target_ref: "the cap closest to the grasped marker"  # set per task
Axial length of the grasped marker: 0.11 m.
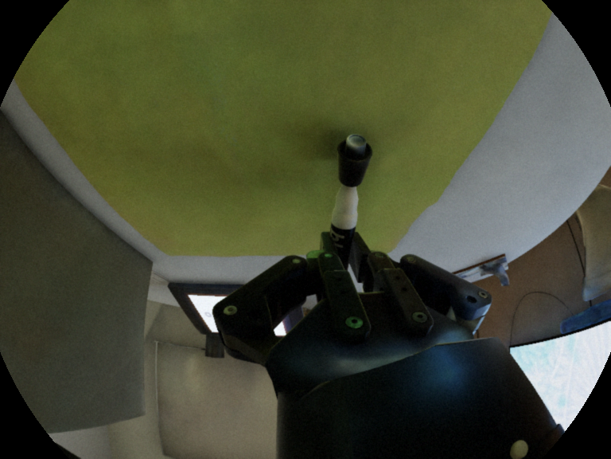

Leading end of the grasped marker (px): (349, 183)
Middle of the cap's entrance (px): (350, 177)
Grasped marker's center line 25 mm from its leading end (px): (344, 217)
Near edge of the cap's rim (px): (348, 186)
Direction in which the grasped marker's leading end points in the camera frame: [0.03, -0.81, -0.59]
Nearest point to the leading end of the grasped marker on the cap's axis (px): (349, 180)
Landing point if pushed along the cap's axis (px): (349, 180)

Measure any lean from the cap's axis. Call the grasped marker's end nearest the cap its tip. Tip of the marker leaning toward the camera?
No

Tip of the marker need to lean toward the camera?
Yes

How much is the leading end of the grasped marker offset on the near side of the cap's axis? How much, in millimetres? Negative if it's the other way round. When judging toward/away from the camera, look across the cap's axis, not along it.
2
